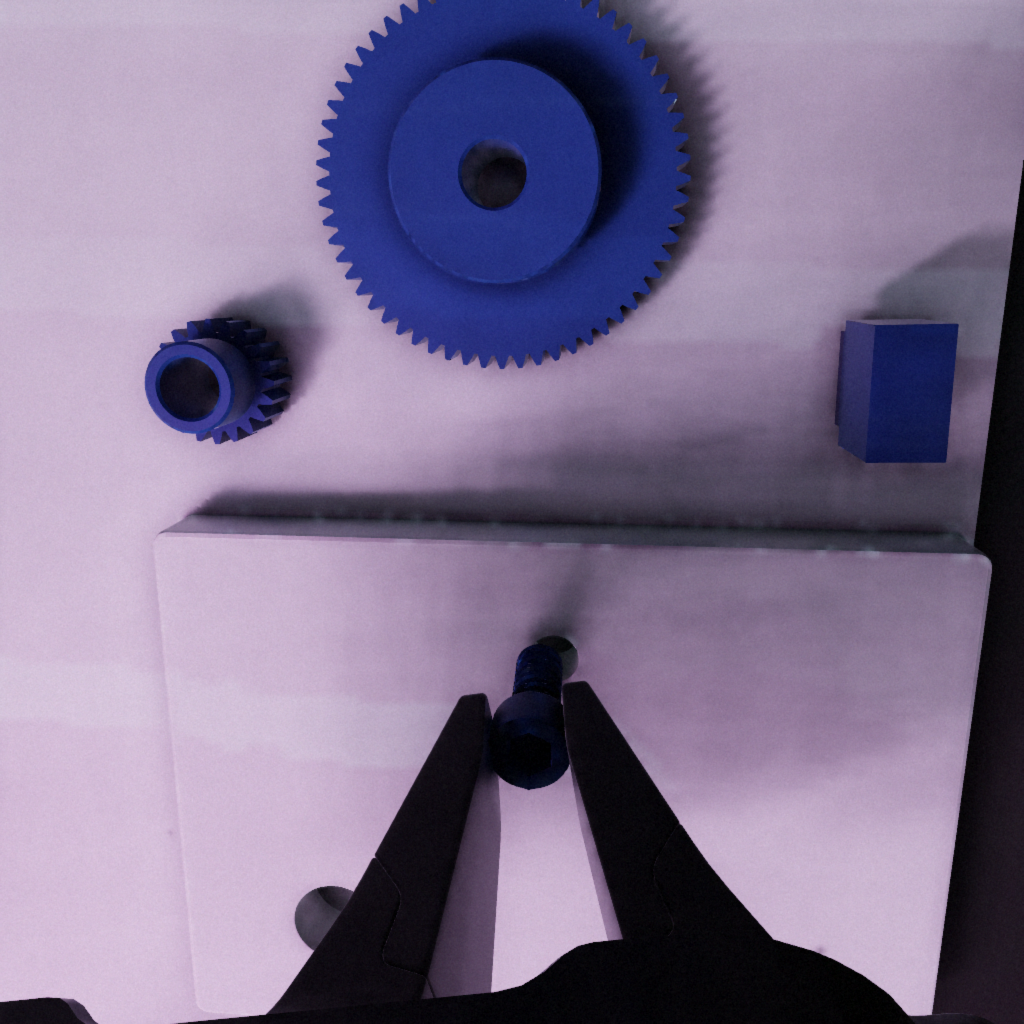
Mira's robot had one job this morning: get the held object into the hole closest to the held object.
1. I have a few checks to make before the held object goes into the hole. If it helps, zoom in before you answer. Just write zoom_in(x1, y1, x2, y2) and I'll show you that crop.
zoom_in(400, 590, 600, 790)
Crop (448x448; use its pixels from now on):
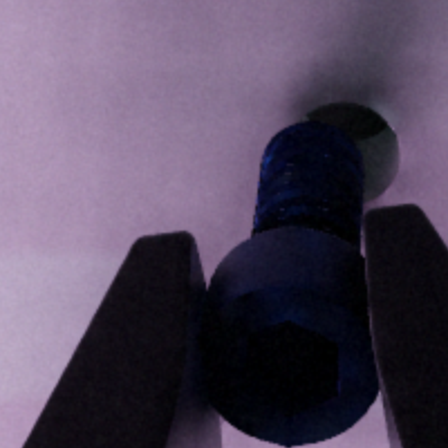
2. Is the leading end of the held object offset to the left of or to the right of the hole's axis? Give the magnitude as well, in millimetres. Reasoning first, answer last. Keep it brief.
Leading end at (312, 163), hole at (344, 155)
Gap along the axis ≈ 2.9 mm
Pushed straight in, it lands at (314, 149)
Its miss has a component of 29.6 px left
Scale that way ≈ 12.22 px/mm
Offset = 29.6 / 12.22 = 2.4 mm
=> left, 2.4 mm
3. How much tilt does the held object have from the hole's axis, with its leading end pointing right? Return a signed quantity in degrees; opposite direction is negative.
-1
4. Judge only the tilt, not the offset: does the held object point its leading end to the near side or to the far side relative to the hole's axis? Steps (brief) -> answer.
If it were straight, the held object would be seen about 23° from end-on
It's seen about 28° from end-on
Its tail end leans 28 - 23 = 5° to the far side, so its leading end points to the near side
=> near side
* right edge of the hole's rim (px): (399, 162)
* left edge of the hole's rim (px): (289, 147)
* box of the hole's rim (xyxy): [288, 103, 398, 205]
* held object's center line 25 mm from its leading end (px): (293, 336)
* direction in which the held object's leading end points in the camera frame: [0.08, -0.32, 0.94]
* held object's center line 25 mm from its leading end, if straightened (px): (292, 308)
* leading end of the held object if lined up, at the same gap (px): (342, 169)
